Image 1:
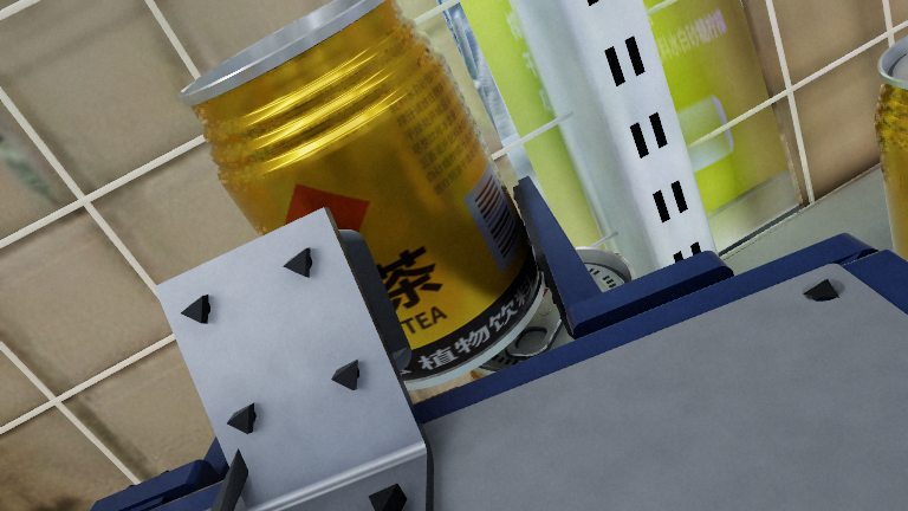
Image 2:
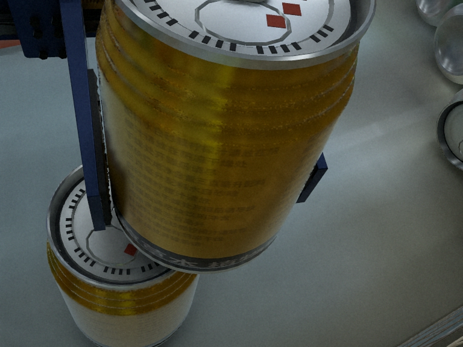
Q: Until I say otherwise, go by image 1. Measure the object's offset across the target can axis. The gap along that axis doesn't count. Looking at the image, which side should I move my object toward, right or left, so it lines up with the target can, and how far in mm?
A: Right, 27.1 mm

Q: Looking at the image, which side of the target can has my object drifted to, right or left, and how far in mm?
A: Left, 27.1 mm

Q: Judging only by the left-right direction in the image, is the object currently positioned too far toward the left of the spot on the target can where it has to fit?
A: Yes

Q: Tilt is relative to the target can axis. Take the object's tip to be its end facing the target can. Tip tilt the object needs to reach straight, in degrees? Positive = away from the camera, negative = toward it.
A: -2°
